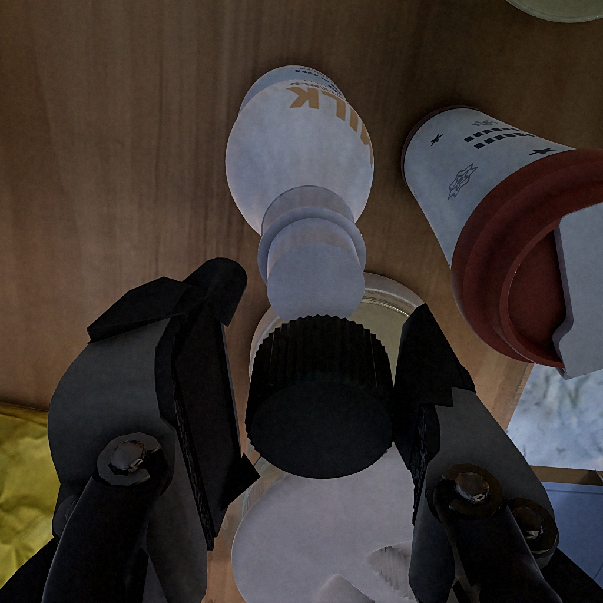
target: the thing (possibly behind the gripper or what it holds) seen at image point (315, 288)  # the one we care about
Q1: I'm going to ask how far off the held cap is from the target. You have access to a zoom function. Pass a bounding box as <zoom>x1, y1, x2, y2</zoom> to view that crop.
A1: <zoom>200, 220, 480, 500</zoom>
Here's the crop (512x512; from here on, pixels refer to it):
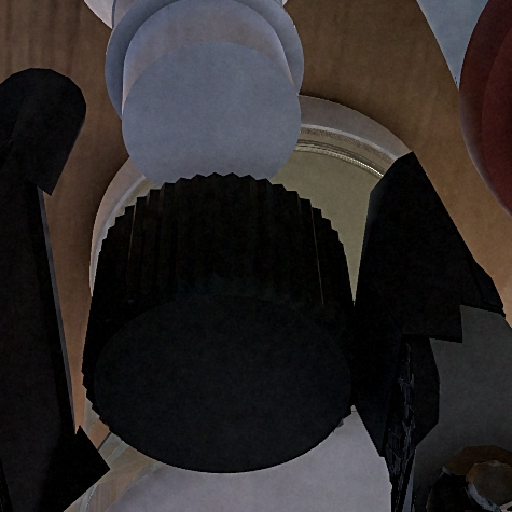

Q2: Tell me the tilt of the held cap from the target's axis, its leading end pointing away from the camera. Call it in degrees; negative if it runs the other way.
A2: -4.4

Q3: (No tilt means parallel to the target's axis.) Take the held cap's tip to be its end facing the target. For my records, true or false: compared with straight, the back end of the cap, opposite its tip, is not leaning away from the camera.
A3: False

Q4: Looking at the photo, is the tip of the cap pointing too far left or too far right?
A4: It's pointing too far right.

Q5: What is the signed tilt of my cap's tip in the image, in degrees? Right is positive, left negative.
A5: 4.5°

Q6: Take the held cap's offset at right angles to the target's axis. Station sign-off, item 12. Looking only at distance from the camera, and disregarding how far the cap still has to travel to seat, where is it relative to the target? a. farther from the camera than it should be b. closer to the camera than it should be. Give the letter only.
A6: a

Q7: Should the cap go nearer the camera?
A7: Yes

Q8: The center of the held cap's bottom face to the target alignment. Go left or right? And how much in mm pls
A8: Right, 1.1 mm

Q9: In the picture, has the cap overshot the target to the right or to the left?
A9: It has overshot to the left.
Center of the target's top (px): (211, 124)
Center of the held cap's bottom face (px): (221, 272)
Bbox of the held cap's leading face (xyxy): [98, 172, 346, 360]
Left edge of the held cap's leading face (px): (99, 281)
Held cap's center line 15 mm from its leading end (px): (221, 360)
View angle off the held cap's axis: 41.3°
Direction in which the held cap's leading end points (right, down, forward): [0.03, -0.56, 0.83]
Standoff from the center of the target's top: 25.2 mm
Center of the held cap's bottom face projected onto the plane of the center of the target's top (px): (209, 171)
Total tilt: 6.3°
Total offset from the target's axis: 8.0 mm
